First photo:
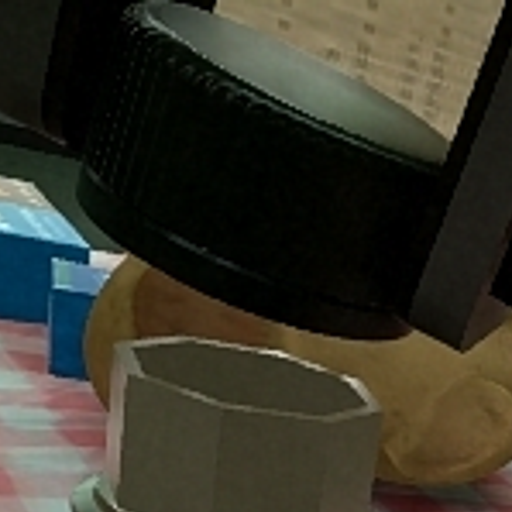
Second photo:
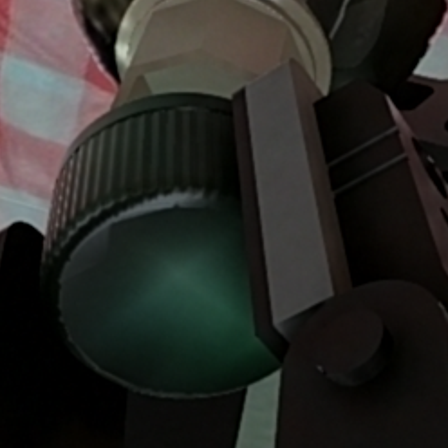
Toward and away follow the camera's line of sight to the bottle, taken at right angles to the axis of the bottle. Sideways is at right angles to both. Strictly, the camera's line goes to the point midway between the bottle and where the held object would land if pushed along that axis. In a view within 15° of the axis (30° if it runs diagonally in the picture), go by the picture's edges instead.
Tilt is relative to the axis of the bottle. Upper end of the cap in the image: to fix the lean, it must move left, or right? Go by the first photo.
left
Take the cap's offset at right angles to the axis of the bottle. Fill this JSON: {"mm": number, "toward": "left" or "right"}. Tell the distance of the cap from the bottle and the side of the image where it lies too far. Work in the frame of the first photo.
{"mm": 0.7, "toward": "left"}
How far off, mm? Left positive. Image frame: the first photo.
0.7 mm
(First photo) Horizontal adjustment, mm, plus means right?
0.7 mm
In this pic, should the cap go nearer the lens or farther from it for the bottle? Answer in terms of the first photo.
Farther
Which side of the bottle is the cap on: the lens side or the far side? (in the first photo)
the lens side
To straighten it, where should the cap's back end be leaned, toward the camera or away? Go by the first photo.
It should be leaned away from the camera.
